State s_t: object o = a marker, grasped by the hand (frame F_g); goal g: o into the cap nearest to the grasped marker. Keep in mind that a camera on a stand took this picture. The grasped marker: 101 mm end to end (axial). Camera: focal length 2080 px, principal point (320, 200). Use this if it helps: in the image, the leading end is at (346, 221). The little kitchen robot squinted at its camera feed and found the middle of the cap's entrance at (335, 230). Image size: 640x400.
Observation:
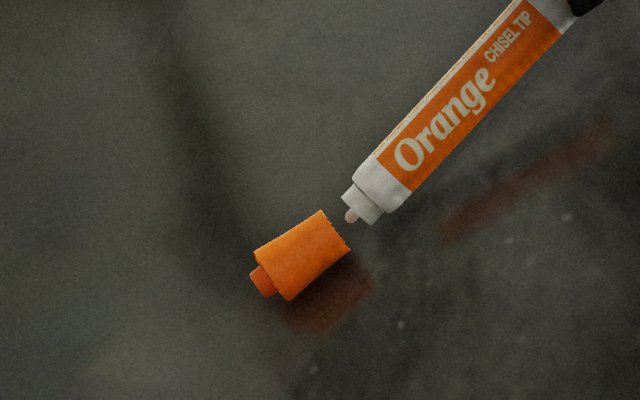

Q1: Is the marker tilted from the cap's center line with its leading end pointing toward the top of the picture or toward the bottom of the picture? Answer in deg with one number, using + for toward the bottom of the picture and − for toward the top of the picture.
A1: 11
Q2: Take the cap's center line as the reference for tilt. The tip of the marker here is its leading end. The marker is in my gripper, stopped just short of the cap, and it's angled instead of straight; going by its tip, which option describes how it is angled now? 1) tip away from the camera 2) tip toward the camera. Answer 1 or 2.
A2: 1
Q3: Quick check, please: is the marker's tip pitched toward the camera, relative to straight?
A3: No
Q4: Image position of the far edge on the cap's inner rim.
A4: (335, 229)
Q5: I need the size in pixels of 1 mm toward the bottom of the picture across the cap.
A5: 3.4
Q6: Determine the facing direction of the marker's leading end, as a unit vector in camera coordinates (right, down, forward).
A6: [-0.68, 0.73, 0.09]
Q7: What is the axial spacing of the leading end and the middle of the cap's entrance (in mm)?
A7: 4.2
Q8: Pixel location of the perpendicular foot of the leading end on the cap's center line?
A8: (347, 221)
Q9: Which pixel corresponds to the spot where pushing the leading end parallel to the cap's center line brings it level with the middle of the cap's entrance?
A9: (335, 229)
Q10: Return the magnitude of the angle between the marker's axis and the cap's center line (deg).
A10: 12
